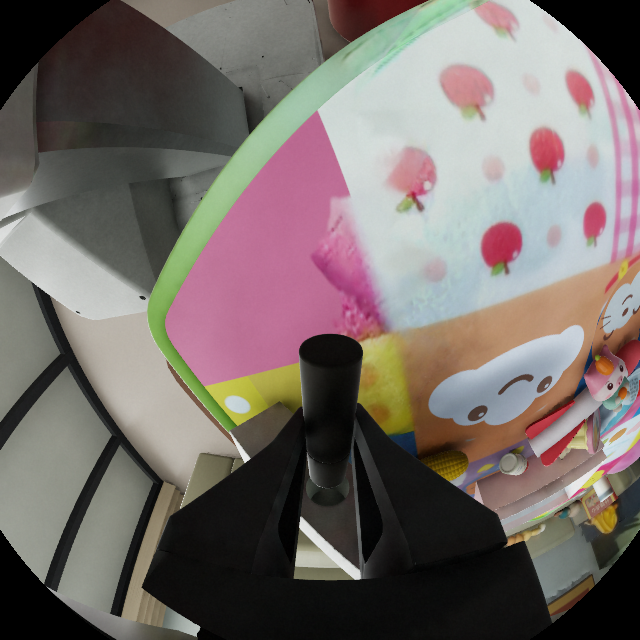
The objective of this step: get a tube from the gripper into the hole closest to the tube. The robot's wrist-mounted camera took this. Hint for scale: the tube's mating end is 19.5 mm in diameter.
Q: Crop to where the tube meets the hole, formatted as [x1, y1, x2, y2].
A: [230, 350, 440, 560]
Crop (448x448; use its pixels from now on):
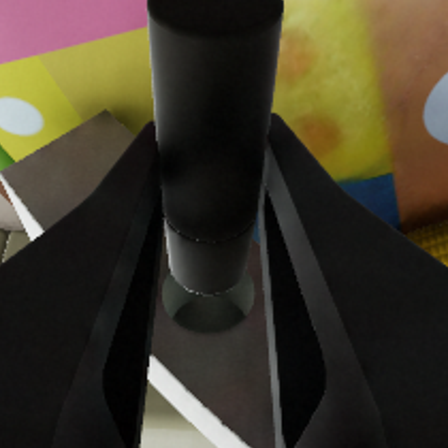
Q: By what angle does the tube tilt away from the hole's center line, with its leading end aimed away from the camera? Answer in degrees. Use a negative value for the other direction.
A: -5
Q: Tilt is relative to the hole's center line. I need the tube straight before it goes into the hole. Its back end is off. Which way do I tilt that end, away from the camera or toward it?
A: Toward the camera.
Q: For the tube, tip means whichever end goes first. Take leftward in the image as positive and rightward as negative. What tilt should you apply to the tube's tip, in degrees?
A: -2°
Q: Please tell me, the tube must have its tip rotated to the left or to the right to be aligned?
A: To the right.
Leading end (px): (208, 264)
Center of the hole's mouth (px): (208, 292)
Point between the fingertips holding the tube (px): (211, 140)
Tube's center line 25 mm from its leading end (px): (210, 202)
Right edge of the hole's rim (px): (254, 290)
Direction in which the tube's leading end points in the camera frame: [0.00, 0.90, 0.43]
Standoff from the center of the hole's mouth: 17 mm
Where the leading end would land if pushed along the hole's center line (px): (209, 291)
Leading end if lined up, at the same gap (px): (207, 265)
